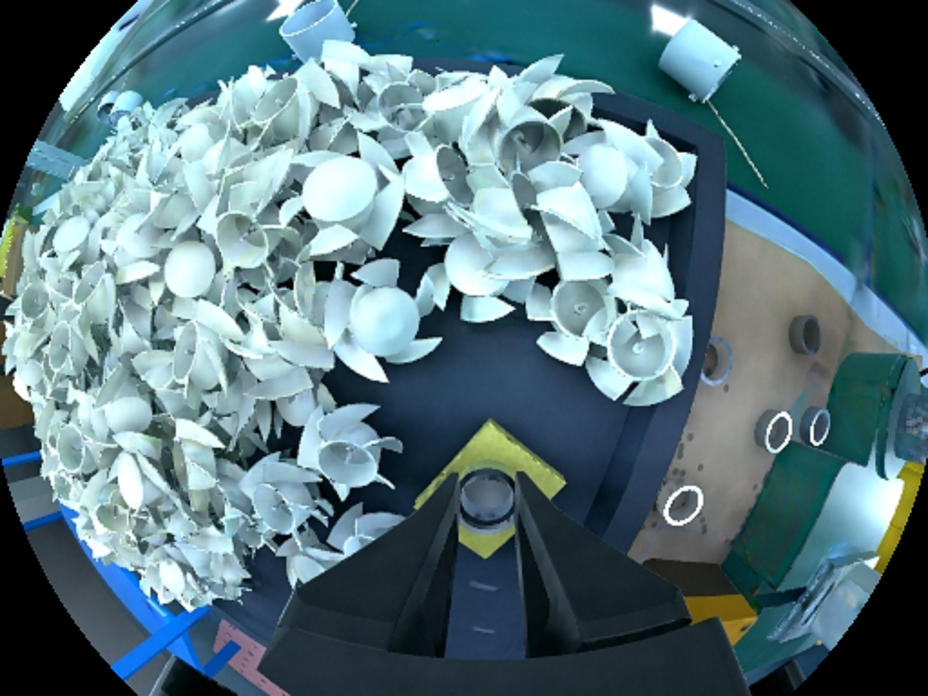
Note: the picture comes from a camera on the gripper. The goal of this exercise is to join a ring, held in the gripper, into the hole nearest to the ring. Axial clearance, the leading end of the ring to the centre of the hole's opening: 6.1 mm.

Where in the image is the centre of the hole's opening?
(486, 505)
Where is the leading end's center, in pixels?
(487, 487)
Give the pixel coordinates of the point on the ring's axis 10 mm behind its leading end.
(487, 496)
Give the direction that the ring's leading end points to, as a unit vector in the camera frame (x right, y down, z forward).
[0.10, 0.05, 0.99]
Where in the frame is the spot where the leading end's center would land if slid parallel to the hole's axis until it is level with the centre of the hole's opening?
(488, 480)
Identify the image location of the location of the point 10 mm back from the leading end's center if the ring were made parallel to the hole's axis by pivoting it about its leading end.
(486, 498)
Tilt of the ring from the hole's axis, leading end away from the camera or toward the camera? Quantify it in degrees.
Away, 4 degrees
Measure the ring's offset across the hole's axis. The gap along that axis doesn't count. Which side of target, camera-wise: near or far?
Near.
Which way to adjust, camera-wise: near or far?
Far.
